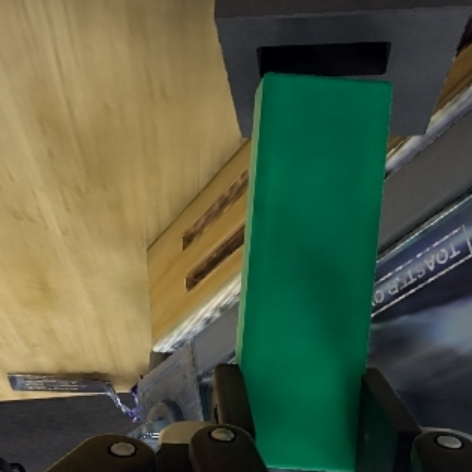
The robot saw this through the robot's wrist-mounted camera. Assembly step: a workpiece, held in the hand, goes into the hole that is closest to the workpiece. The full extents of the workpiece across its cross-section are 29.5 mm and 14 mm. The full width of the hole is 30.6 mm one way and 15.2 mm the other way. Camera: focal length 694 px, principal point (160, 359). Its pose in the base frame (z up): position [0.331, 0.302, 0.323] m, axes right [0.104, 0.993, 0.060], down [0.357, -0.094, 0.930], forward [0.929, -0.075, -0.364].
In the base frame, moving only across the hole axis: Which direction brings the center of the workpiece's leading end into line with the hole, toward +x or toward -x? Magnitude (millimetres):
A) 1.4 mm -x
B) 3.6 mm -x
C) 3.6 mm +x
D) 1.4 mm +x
C

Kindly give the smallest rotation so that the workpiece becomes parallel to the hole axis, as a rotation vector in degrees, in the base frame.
[-1, -10, -1]

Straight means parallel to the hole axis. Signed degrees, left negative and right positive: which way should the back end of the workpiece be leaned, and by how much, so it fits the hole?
+1.6°

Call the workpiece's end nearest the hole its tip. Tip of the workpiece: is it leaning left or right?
Right.

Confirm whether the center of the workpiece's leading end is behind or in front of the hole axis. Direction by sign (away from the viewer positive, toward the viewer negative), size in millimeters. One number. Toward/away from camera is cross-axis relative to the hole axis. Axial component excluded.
-3.8

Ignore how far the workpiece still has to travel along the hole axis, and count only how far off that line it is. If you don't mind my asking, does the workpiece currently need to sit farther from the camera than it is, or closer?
farther

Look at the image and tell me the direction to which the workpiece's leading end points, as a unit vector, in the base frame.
[-0.43, 0.17, -0.89]

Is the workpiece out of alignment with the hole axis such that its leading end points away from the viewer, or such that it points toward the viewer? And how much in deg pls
Toward, 10.1 degrees

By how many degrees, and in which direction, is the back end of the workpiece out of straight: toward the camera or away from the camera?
10.1°, away from the camera

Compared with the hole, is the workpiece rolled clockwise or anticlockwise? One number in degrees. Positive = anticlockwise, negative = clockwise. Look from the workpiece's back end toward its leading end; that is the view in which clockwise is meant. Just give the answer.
-13.5

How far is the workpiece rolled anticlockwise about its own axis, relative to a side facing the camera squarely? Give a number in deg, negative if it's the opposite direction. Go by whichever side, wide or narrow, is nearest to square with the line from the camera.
-12.4

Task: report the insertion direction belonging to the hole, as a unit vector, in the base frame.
[-0.27, 0.16, -0.95]

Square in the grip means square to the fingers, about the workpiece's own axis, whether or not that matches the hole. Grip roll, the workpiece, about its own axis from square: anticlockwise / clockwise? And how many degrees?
Clockwise, 1.6 degrees
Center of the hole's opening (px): (322, 61)
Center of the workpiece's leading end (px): (322, 84)
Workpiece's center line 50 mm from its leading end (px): (303, 298)
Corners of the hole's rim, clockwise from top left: (255, 46), (392, 41), (385, 74), (260, 78)
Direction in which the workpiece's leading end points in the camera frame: [0.07, -0.99, -0.09]
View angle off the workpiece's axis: 73.1 degrees
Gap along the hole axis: 7.8 mm
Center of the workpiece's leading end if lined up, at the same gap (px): (320, 92)
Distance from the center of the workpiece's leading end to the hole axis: 3.8 mm
